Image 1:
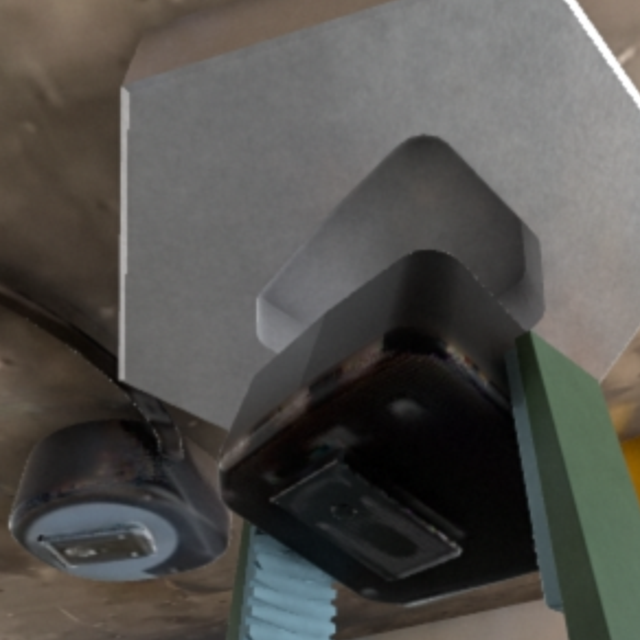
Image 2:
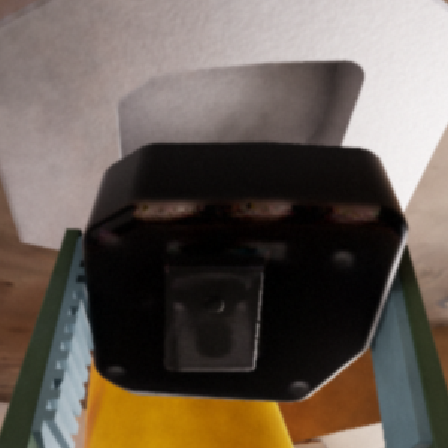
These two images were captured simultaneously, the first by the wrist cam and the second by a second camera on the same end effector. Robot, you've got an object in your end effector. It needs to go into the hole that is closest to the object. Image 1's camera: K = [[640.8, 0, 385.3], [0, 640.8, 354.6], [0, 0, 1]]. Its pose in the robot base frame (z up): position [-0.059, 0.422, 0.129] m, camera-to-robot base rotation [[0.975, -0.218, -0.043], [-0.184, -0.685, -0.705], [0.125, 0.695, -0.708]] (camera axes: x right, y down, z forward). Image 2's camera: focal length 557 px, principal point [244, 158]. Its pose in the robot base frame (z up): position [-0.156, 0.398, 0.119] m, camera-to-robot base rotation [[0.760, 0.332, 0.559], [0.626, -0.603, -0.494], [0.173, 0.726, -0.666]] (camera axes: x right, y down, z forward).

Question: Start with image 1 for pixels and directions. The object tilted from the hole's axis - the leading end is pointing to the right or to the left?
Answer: right
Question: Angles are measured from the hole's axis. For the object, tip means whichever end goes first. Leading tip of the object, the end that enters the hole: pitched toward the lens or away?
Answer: Away
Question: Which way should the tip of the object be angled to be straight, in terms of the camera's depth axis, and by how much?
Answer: Toward the camera, 5°
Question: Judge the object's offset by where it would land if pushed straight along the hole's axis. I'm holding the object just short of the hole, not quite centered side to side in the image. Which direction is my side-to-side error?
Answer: Leftward.
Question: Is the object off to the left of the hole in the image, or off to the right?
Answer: It's off to the left.
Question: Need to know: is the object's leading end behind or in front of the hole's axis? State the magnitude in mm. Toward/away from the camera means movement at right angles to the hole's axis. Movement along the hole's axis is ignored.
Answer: 4 mm behind
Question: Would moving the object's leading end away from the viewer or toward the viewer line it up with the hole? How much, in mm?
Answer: 4 mm toward
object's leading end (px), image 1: [414, 410]
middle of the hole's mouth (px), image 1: [408, 302]
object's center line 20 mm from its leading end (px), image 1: [403, 477]
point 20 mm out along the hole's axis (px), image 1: [420, 352]
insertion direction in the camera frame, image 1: [-0.12, -0.69, 0.71]
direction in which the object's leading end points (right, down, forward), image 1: [0.16, -0.67, 0.73]
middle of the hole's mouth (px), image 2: [235, 149]
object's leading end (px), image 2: [234, 240]
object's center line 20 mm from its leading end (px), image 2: [234, 292]
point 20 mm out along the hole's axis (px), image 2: [246, 196]
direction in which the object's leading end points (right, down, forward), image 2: [-0.01, -0.55, 0.83]
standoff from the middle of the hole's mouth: 35 mm
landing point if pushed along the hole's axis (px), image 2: [217, 152]
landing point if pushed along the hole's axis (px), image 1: [395, 316]
